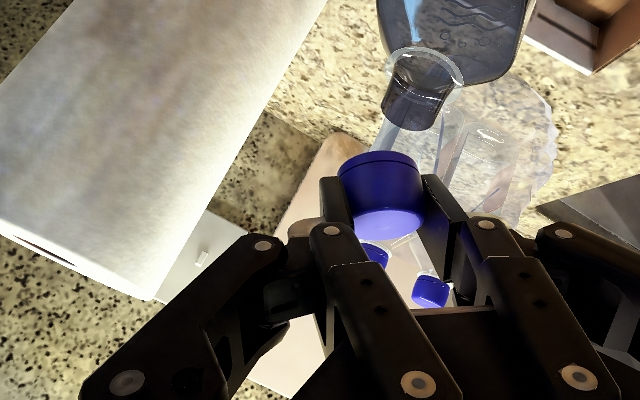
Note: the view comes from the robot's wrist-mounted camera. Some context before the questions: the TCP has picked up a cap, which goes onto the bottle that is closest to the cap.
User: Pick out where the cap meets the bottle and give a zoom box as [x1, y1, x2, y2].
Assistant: [220, 30, 500, 310]
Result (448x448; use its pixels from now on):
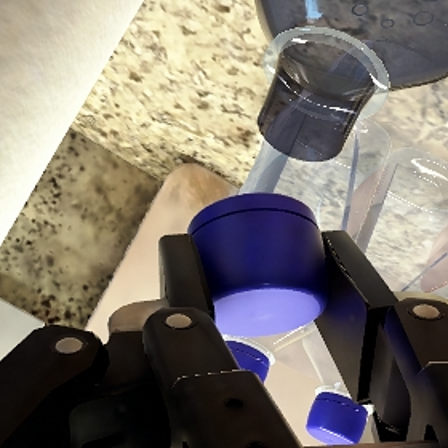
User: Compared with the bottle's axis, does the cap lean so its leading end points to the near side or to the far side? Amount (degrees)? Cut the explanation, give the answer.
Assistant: far side, 7°
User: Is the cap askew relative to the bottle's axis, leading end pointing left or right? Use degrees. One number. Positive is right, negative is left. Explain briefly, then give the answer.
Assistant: Leading end at [250, 226]
20 mm back along its center line: [259, 306]
If it were straight, that would be at [217, 301]
The difference has a component of 40.7 px right
At about 4.67 px/mm, that's 40.7 / 4.67 = 8.7 mm
Its rear end leans asin(8.7 / 20) = 26° that way, so its leading end points left
=> -26
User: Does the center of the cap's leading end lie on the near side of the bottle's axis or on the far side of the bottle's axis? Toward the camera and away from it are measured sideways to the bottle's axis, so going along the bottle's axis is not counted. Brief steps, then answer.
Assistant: Leading end at [250, 226], bottle at [299, 133]
Gap along the axis ≈ 32.0 mm
Pushed straight on, it lands at [298, 117]
Its miss has a component of 13.8 px to the near side
Scale that way ≈ 2.43 px/mm
Offset = 13.8 / 2.43 = 5.7 mm
=> near side
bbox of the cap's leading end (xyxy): [186, 190, 315, 257]
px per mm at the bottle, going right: 4.0
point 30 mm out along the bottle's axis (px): [256, 232]
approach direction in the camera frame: [0.41, -0.84, 0.36]
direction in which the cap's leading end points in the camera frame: [-0.04, -0.89, 0.46]
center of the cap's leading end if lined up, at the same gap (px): [253, 239]
